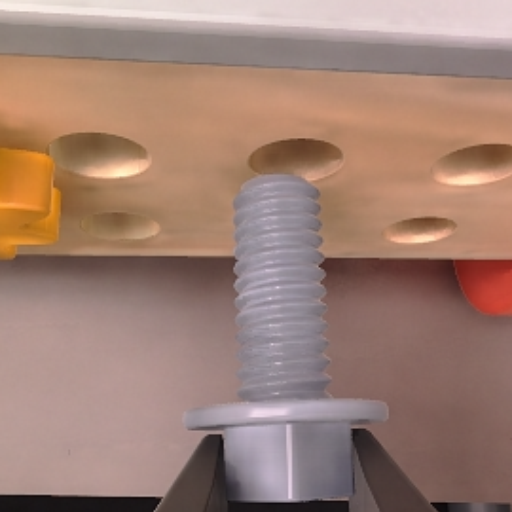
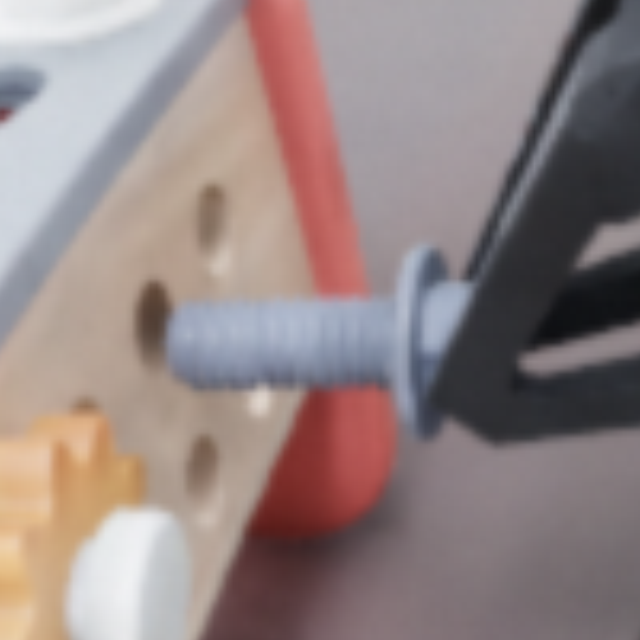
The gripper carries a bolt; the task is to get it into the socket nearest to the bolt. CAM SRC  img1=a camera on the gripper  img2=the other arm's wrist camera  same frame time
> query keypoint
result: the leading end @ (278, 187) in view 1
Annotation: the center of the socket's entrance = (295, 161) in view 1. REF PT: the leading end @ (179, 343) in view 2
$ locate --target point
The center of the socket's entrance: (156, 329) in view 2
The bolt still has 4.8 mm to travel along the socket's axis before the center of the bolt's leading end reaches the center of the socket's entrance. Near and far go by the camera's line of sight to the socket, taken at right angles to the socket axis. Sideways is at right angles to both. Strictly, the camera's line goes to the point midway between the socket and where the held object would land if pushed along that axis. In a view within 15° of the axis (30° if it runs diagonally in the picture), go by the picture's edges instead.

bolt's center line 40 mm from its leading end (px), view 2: (425, 340)
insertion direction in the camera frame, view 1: [-0.03, -0.94, 0.35]

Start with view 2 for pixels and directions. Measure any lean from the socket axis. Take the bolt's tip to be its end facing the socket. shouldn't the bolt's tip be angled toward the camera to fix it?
no
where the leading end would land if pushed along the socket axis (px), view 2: (152, 345)

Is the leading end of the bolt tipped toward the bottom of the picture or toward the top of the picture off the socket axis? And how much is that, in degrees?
up, 2 degrees

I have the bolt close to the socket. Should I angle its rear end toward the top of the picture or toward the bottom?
Top
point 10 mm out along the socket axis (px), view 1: (298, 212)
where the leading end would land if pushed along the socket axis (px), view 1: (277, 164)
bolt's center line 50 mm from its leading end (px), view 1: (291, 481)
